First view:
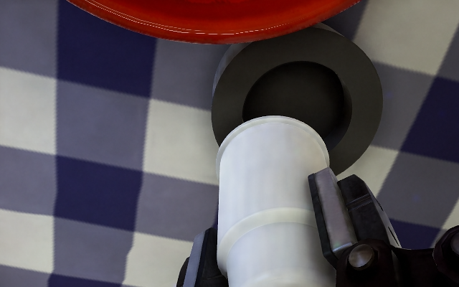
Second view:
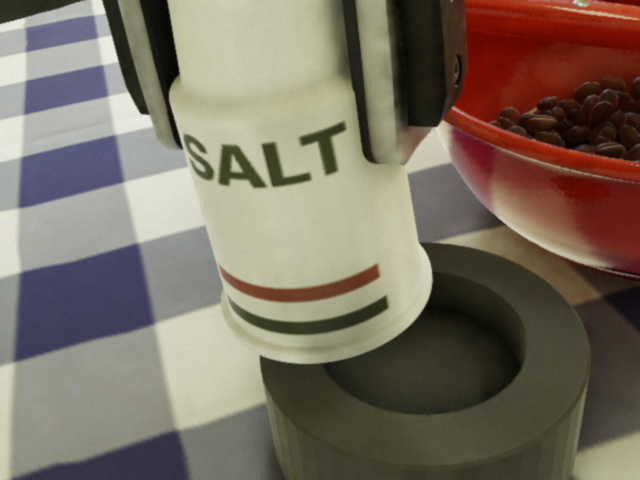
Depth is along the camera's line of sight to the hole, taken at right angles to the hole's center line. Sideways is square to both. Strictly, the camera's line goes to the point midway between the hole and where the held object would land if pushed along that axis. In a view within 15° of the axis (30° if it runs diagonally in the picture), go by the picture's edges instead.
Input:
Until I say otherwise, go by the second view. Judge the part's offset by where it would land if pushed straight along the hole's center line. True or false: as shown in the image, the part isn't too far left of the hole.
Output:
False
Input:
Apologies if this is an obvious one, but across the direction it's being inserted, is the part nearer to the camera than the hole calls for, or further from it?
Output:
further
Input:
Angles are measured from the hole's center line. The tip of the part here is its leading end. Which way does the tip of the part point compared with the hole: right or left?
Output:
Right
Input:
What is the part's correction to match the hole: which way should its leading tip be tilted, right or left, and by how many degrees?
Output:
Left, 5 degrees
